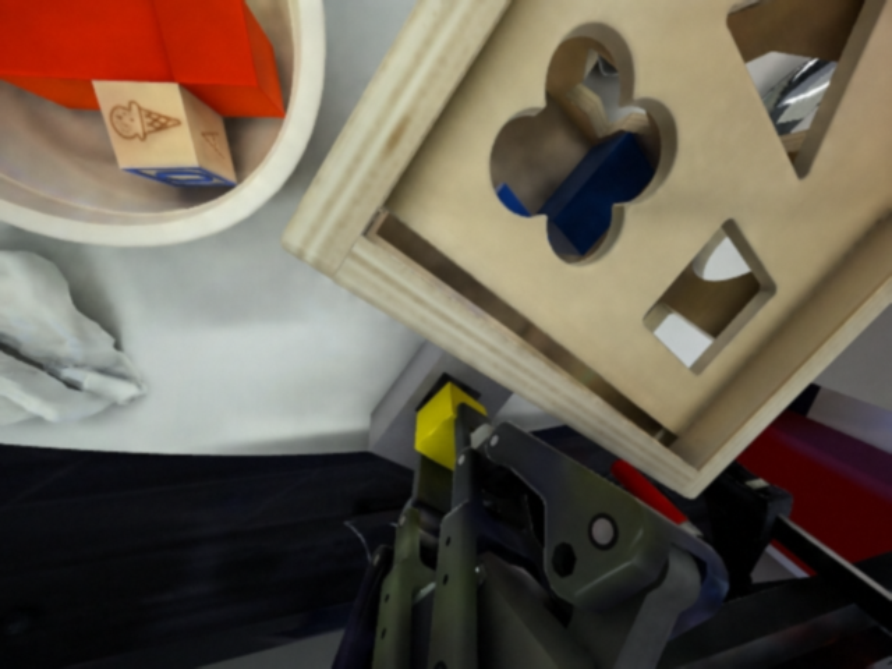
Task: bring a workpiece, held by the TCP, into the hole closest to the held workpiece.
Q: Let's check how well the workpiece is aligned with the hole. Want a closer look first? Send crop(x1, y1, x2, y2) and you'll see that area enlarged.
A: crop(380, 310, 520, 450)
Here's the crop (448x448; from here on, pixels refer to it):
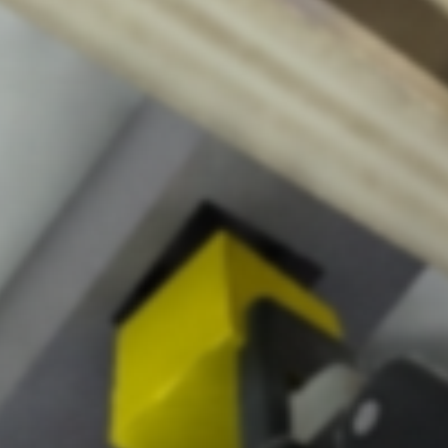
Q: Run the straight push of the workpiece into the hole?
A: No. Swing the workpiece's tail end 10° right, pivoting on its leading end. Twist it 4° counterclockwise, as seen from its tail end. Shift the workpiece 2.1 mm towards the camera. Then push it straight in.
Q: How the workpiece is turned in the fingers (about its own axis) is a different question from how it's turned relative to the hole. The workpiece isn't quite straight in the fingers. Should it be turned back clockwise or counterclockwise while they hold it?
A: It should be turned back counterclockwise, 5 degrees.
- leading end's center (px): [227, 320]
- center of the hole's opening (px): [219, 295]
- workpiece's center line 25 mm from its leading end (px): [235, 412]
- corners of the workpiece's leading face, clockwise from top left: [118, 328], [222, 227], [336, 313], [232, 405]
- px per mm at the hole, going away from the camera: 4.2
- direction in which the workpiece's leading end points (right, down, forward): [-0.04, -0.38, 0.92]
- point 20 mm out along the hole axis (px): [243, 356]
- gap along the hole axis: 5.6 mm
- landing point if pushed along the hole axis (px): [221, 304]
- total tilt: 10°
